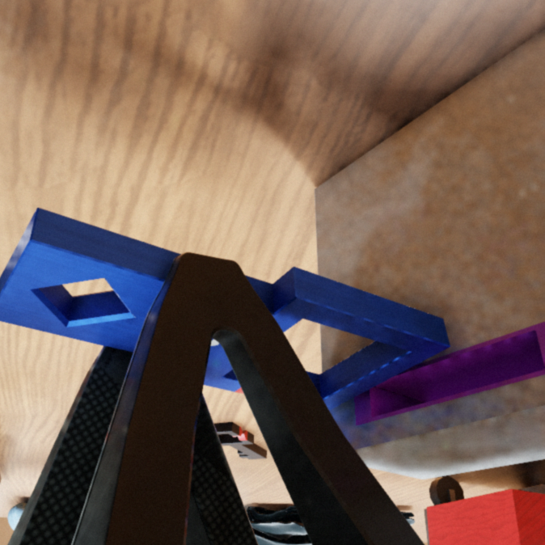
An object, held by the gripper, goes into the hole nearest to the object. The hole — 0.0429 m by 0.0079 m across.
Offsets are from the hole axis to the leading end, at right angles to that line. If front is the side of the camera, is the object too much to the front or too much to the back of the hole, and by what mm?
Too much to the back, 17.1 mm.

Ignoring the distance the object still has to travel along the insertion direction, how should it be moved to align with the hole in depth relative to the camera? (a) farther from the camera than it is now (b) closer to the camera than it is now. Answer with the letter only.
b

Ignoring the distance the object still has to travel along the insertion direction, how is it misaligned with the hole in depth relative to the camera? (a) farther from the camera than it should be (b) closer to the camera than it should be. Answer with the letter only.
a

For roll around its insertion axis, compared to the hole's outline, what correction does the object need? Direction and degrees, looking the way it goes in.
Clockwise 6°

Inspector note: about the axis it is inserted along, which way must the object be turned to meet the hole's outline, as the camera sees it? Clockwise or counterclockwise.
clockwise

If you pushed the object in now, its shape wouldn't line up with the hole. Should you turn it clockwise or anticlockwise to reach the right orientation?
Turn it clockwise.

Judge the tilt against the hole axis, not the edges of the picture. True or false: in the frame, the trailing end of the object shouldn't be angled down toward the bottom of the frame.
True

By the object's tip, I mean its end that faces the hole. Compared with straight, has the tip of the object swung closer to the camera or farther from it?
closer

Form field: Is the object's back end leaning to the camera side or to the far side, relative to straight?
The back end leans 4° to the far side.

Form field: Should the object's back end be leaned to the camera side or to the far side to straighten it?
The back end should be leaned 4° to the camera side.

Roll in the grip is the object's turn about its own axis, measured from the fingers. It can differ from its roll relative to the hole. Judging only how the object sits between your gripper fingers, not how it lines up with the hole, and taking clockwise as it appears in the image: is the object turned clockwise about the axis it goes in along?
No
